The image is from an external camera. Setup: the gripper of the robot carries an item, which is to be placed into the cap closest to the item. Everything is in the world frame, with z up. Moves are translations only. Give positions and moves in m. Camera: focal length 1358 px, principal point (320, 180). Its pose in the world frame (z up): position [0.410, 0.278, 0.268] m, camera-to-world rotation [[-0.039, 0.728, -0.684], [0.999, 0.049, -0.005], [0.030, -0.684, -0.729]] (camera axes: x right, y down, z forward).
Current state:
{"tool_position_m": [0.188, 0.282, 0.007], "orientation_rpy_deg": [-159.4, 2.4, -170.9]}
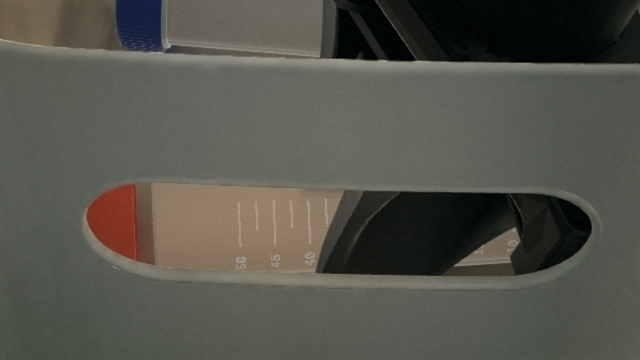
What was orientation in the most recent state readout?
[-159.4, 2.4, -170.9]
